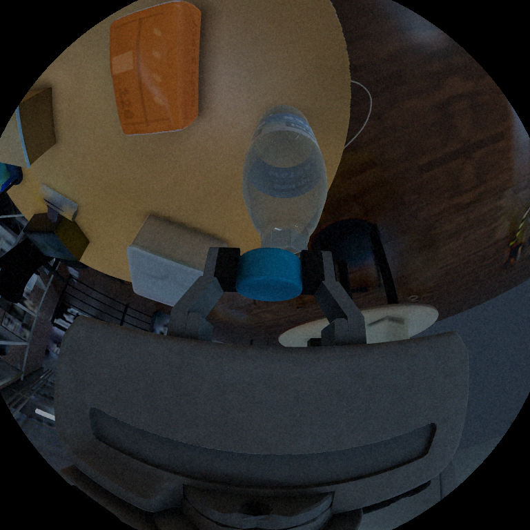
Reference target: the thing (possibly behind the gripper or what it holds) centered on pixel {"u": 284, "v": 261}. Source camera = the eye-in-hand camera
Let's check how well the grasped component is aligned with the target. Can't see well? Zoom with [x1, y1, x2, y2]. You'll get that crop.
[210, 190, 340, 320]
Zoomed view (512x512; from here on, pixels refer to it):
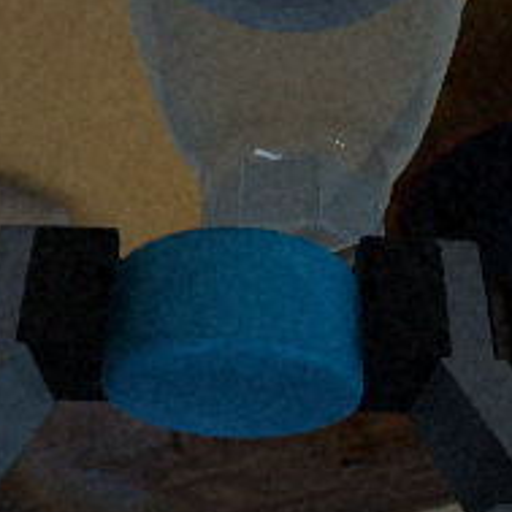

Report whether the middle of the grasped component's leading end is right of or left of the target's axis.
left

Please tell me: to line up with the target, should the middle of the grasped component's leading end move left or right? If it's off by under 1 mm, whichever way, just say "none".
right

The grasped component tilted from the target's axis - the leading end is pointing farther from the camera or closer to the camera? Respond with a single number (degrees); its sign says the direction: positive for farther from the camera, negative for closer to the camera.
-7

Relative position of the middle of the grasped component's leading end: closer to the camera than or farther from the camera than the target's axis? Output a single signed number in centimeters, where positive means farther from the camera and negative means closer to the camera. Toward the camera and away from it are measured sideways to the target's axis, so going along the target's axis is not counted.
-0.23
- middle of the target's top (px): [294, 279]
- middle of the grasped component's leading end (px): [236, 288]
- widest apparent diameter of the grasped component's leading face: 248 px
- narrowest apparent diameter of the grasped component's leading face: 117 px
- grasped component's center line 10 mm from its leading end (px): [232, 362]
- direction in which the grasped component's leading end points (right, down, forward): [0.05, -0.89, 0.46]
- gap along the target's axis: 0.32 cm
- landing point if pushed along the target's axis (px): [237, 267]
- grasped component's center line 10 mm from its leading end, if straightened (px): [232, 358]
